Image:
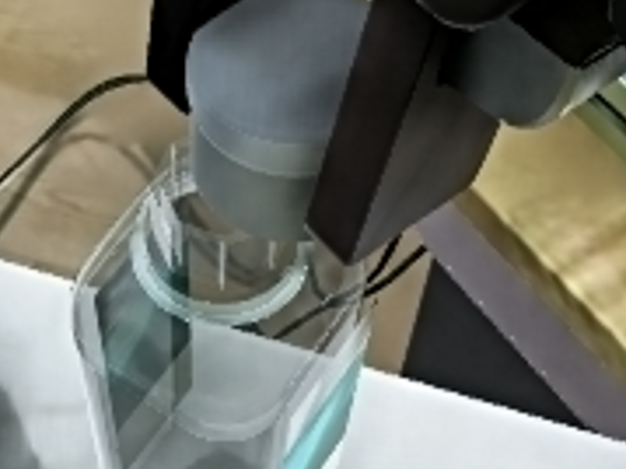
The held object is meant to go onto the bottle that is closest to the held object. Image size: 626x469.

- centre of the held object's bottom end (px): (288, 161)
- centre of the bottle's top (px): (222, 183)
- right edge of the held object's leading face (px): (386, 165)
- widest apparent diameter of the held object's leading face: 196 px
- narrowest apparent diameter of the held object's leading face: 158 px
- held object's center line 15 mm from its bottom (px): (294, 79)
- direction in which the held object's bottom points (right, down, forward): [0.03, 0.51, 0.86]
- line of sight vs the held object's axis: 36°
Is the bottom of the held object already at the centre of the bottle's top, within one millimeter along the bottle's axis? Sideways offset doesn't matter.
no
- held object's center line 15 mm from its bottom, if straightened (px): (296, 78)
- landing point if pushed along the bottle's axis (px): (285, 191)
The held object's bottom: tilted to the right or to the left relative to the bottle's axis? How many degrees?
right, 1°
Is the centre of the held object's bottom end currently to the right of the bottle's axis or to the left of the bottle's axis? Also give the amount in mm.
right, 7.8 mm
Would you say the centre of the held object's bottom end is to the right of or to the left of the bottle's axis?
right
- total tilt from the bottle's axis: 1°
